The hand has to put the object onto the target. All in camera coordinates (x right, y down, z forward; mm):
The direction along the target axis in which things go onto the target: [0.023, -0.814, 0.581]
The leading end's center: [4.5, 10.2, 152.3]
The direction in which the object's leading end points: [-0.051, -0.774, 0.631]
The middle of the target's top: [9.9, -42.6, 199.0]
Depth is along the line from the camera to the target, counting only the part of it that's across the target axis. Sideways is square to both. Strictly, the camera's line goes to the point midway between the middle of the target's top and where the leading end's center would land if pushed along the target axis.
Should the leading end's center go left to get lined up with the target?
No
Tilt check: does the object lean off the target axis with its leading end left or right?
Left
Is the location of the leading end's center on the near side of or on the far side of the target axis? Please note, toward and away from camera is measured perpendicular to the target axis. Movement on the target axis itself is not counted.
Near side
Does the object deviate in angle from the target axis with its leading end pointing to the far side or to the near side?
Far side
